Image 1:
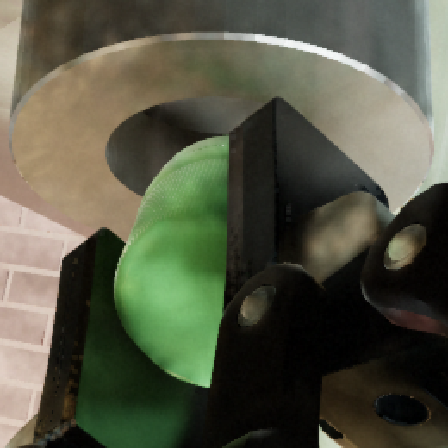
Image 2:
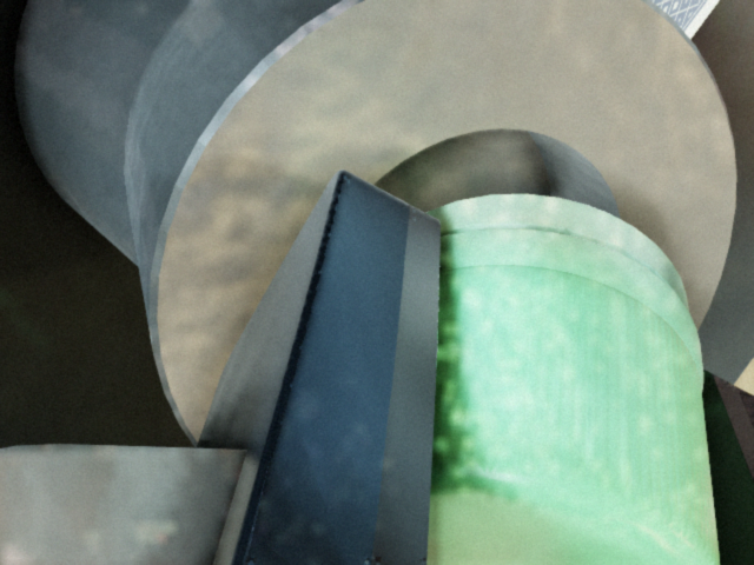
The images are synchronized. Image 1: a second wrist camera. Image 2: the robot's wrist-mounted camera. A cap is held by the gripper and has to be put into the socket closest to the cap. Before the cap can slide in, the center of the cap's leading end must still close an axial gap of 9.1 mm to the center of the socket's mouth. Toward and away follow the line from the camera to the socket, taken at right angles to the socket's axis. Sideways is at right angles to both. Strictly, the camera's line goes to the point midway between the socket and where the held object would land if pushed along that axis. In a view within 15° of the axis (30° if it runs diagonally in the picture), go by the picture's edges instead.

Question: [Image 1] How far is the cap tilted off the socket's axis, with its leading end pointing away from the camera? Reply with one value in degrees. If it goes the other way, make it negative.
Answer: 34
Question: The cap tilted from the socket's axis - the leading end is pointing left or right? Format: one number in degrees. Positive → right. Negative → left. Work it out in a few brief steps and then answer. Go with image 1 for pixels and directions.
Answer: Leading end at (240, 220)
20 mm back along its center line: (216, 295)
If it were straight, that would be at (236, 358)
The difference has a component of 22.3 px left
At about 8.08 px/mm, that's 22.3 / 8.08 = 2.8 mm
Its back end leans asin(2.8 / 20) = 8° that way, so its leading end points right
=> 8
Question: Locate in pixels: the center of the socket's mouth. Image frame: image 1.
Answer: (219, 159)
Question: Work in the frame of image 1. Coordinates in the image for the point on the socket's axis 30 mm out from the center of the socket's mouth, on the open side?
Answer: (211, 363)
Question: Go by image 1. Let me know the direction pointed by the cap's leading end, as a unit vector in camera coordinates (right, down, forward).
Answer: [0.20, -0.47, 0.86]
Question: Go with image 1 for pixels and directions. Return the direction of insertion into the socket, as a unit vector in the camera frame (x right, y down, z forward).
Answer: [0.06, -0.88, 0.47]
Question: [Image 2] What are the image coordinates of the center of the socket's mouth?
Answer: (476, 294)
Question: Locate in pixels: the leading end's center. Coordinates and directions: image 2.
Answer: (519, 315)
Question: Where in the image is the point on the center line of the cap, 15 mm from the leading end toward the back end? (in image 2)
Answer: (504, 481)
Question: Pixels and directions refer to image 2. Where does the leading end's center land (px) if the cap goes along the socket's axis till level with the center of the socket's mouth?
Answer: (470, 265)
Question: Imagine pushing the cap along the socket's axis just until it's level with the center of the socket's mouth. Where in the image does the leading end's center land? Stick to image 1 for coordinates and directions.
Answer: (242, 160)
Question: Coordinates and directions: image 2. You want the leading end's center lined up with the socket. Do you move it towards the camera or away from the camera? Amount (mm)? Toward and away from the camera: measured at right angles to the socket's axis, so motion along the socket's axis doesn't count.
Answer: 2.8 mm away
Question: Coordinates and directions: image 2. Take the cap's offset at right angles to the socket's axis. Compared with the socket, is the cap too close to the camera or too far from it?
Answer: Too close
